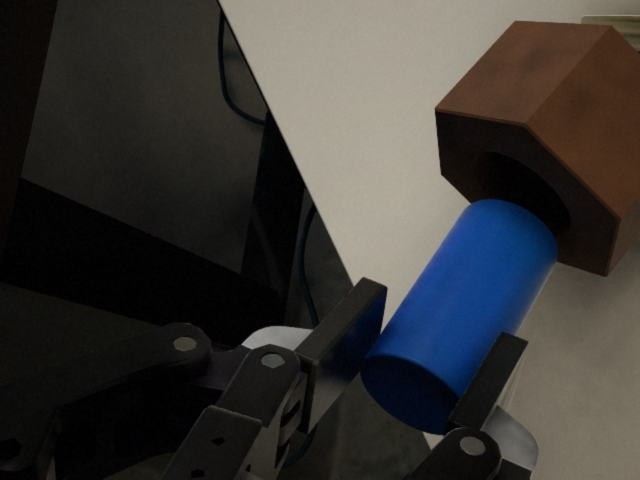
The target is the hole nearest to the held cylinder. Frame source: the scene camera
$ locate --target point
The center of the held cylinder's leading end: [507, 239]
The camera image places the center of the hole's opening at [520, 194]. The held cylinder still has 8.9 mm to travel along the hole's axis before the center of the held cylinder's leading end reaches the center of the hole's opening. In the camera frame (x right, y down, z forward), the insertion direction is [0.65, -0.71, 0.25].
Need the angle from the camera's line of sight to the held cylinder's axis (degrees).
49
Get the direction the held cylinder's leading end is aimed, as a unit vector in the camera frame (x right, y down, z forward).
[0.51, -0.66, 0.56]
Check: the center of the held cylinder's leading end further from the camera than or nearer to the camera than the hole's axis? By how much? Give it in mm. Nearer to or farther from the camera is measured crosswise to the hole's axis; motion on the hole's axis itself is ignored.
8.8 mm further
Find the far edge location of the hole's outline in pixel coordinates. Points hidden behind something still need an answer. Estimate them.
[505, 213]
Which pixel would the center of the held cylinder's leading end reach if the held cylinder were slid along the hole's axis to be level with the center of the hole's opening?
[526, 216]
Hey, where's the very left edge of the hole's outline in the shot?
[474, 157]
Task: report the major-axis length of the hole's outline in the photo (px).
119
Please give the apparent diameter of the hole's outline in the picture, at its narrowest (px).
50
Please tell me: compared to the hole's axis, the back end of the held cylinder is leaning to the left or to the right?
Right
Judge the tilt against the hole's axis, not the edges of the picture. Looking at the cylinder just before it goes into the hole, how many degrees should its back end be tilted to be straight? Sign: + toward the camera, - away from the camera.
-19°
